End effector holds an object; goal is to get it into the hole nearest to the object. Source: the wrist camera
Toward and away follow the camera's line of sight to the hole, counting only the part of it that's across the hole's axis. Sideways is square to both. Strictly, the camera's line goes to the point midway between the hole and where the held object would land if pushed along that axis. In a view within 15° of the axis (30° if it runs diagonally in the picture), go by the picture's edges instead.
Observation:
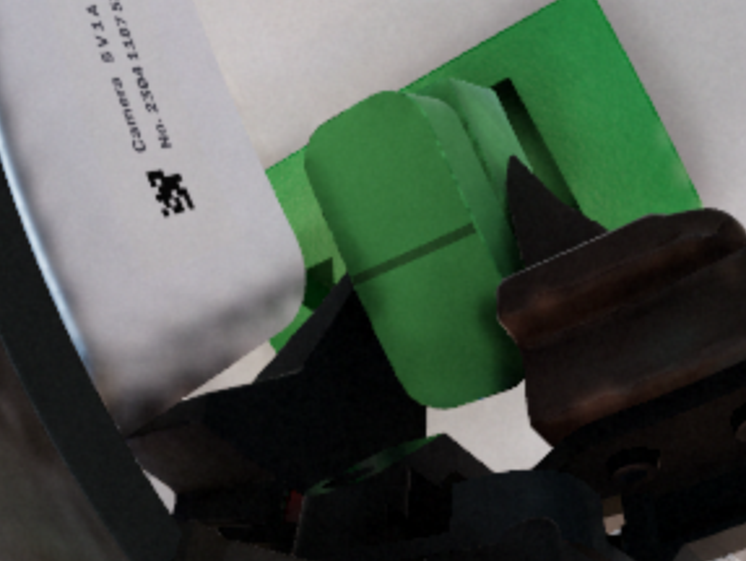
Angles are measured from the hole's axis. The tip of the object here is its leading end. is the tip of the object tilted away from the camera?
yes

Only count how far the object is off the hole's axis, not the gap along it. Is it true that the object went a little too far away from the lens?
Yes

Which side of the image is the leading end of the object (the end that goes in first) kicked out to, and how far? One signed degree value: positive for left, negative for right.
-9°

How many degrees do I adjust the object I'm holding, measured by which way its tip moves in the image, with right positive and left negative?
-9°

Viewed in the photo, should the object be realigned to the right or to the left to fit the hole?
Right

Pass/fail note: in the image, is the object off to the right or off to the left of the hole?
Off to the left
